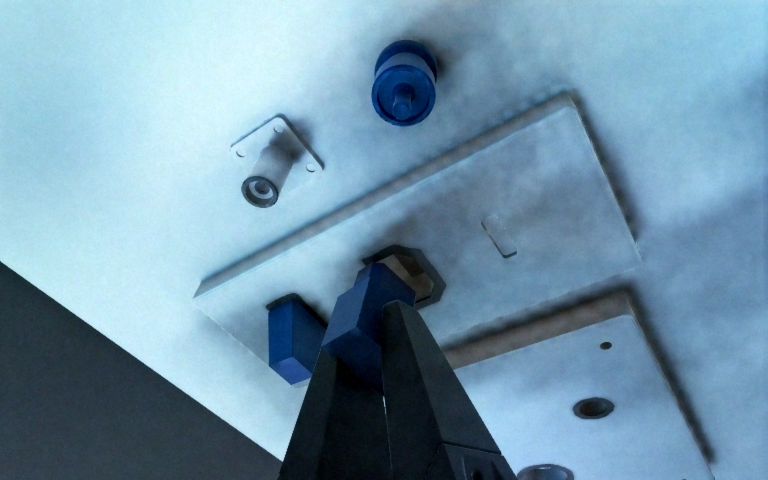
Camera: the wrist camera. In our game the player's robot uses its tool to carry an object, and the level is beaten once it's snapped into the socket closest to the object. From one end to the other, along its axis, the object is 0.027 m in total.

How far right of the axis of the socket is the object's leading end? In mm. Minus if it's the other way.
-5
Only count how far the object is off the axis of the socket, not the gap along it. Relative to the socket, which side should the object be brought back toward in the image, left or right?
Right
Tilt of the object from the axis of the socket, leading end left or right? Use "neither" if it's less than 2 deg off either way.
Right
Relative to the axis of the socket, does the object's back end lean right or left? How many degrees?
Left, 5 deg
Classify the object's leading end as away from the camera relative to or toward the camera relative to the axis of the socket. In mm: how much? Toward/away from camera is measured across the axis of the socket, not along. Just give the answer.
0 mm
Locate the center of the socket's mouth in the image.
(408, 278)
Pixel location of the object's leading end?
(389, 284)
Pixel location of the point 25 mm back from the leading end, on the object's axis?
(372, 358)
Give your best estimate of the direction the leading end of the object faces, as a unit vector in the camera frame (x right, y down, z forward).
[0.16, -0.60, 0.79]
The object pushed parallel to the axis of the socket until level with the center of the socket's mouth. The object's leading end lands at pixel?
(390, 275)
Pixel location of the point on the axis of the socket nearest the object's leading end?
(408, 287)
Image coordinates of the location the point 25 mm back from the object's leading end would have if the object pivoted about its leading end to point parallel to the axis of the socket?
(382, 360)
